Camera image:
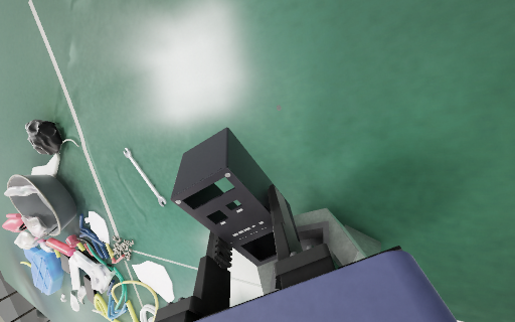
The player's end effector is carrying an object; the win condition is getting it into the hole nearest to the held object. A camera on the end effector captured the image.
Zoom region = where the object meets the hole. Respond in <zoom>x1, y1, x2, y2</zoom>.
<zoom>170, 72, 420, 322</zoom>
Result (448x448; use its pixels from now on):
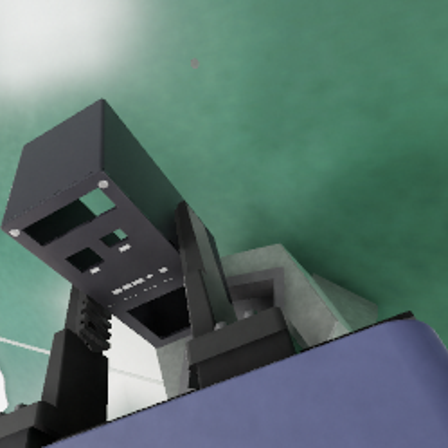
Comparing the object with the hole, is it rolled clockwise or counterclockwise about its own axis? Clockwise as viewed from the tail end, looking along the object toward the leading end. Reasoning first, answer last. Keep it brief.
Across its leading end, its midline runs from (152, 305) to (225, 273)
Matched to the hole, that would run from (153, 293) to (226, 286)
So it's rolled about 19° counterclockwise
Answer: counterclockwise
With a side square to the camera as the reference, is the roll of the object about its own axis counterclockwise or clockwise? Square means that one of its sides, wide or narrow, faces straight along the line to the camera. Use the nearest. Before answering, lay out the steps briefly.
Across its leading end, its midline runs from (152, 305) to (225, 273)
Square to the camera, that would run from (158, 322) to (215, 259)
So it's rolled about 29° clockwise
Answer: clockwise
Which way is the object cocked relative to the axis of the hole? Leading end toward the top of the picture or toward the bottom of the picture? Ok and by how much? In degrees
down, 4 deg
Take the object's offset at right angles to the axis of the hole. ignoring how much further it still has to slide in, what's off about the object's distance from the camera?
it's too far
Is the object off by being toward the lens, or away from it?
Away from the lens, 18.2 mm.
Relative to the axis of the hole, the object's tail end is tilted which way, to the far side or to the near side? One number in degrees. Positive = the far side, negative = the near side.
-7
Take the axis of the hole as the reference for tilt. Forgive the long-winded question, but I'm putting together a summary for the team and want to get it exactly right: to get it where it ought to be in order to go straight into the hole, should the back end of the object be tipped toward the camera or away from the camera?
Away
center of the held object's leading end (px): (187, 290)
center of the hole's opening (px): (231, 332)
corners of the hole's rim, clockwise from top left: (200, 291), (274, 278), (274, 386), (187, 388)
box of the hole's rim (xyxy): [187, 278, 274, 388]
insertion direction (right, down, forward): [0.63, 0.62, 0.47]
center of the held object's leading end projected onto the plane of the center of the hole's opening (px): (210, 308)
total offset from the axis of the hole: 18.4 mm
